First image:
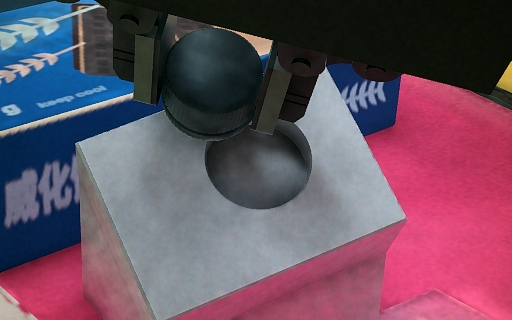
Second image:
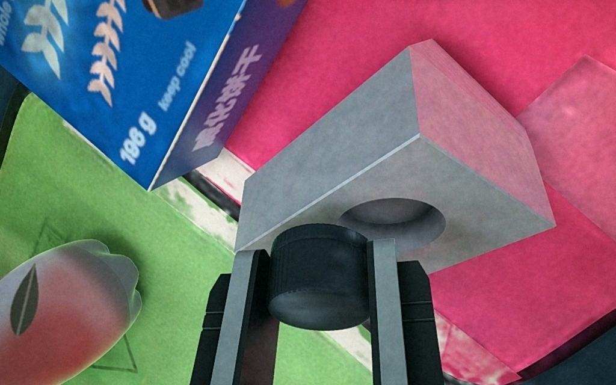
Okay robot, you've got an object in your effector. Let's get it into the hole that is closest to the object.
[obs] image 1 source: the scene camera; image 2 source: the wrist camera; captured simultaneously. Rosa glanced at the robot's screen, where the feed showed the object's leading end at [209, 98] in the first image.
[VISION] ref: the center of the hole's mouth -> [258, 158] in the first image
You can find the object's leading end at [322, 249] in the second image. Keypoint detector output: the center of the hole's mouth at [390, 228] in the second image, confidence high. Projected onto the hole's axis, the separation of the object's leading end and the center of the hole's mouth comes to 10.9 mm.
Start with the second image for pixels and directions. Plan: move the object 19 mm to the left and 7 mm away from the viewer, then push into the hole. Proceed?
No. That move goes the wrong way. Swing the object's back end 2.8 degrees away from the viewer, pivoting on its leading end. Move the object 19 mm to the right and 7 mm away from the viewer. Then push it straight in.
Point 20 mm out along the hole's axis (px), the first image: [266, 130]
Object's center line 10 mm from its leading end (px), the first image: [212, 81]
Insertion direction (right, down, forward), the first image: [-0.10, 0.39, 0.92]
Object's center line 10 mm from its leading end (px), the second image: [321, 283]
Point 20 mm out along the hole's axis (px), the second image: [394, 291]
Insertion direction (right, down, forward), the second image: [0.04, -0.82, 0.57]
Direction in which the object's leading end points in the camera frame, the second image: [0.05, -0.79, 0.61]
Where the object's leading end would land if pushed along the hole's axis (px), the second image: [323, 216]
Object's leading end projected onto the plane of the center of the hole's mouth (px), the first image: [207, 114]
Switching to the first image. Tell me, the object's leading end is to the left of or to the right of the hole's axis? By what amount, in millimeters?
18 mm left
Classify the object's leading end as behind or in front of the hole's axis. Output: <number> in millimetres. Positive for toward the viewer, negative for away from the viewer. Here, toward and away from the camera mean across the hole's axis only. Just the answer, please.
-11
